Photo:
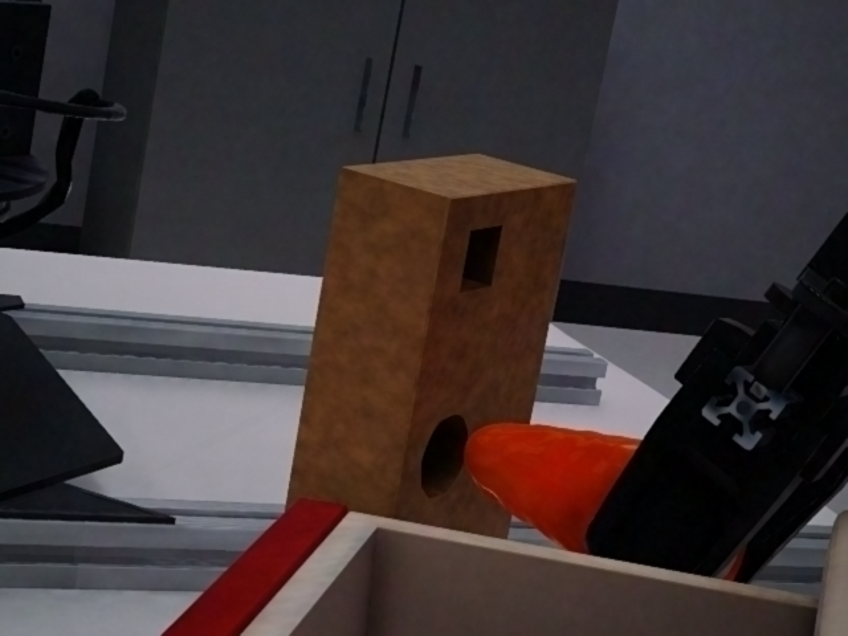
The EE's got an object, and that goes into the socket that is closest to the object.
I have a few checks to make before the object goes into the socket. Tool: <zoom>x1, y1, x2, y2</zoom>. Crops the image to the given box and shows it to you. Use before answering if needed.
<zoom>360, 310, 630, 580</zoom>
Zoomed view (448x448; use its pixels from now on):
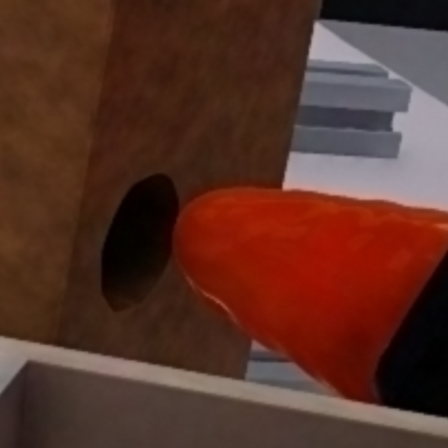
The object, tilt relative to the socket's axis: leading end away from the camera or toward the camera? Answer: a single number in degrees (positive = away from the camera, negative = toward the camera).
-1
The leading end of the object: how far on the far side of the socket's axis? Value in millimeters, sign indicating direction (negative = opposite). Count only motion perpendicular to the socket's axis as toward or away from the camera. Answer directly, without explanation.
-8
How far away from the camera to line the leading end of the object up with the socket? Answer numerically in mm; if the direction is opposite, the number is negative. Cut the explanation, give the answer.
8
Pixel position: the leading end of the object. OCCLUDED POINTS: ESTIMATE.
(179, 224)
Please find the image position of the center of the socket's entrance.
(140, 241)
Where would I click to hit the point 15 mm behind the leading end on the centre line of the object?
(284, 264)
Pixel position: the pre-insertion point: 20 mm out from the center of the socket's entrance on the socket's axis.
(275, 290)
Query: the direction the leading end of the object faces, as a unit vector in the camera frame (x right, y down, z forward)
[-0.84, -0.29, 0.46]
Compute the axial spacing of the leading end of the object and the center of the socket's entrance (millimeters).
8
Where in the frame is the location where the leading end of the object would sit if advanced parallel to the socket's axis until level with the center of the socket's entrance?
(125, 205)
